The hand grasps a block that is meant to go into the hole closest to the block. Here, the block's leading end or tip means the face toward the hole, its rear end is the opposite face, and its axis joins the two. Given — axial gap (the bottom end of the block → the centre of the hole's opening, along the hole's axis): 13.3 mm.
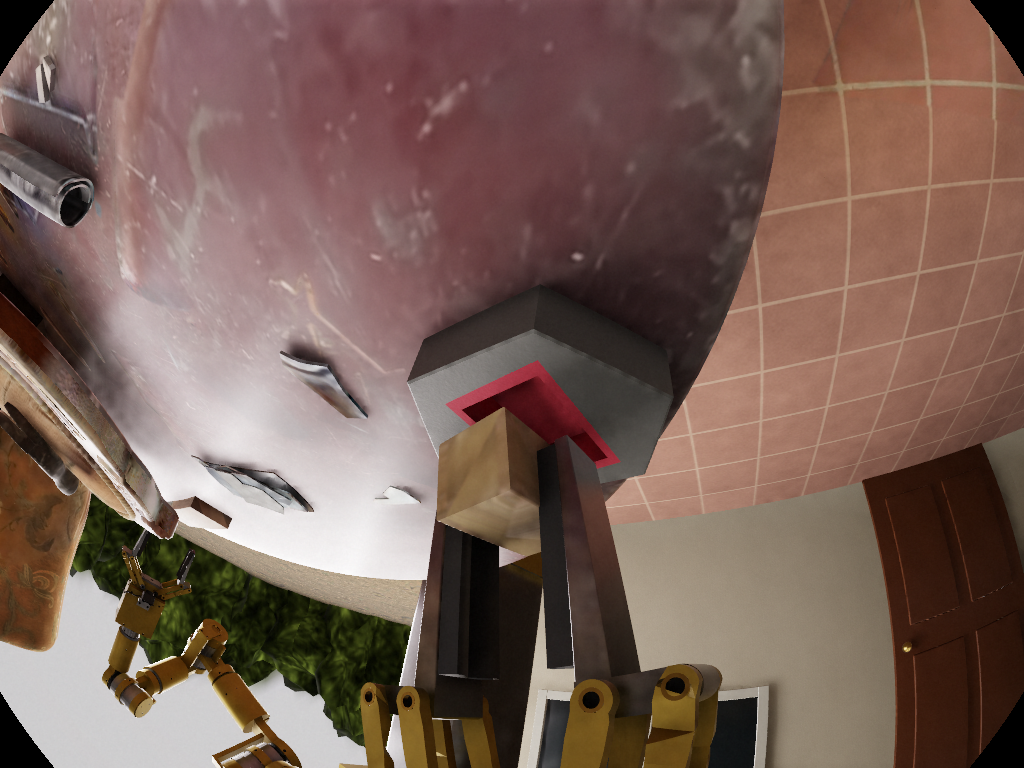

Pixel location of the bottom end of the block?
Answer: (513, 457)
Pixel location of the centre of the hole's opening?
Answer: (538, 435)
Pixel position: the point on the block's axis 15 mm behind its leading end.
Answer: (516, 494)
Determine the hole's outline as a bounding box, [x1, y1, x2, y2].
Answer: [464, 375, 605, 477]
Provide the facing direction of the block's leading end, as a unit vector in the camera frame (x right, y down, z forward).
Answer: [-0.06, -0.75, 0.66]
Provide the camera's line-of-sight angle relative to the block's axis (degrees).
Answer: 59.0
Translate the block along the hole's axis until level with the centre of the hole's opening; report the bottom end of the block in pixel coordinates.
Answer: (518, 427)
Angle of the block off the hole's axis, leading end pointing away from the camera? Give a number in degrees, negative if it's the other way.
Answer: 1.4
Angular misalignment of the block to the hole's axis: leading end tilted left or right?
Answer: Left
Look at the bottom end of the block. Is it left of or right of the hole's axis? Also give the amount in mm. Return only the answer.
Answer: 8.1 mm left
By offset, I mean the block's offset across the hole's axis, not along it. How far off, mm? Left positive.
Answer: 8.1 mm
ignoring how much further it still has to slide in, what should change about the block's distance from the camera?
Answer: make it farther
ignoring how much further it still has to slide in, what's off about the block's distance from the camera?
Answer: it's too close
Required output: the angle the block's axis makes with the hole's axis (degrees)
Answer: 11.5
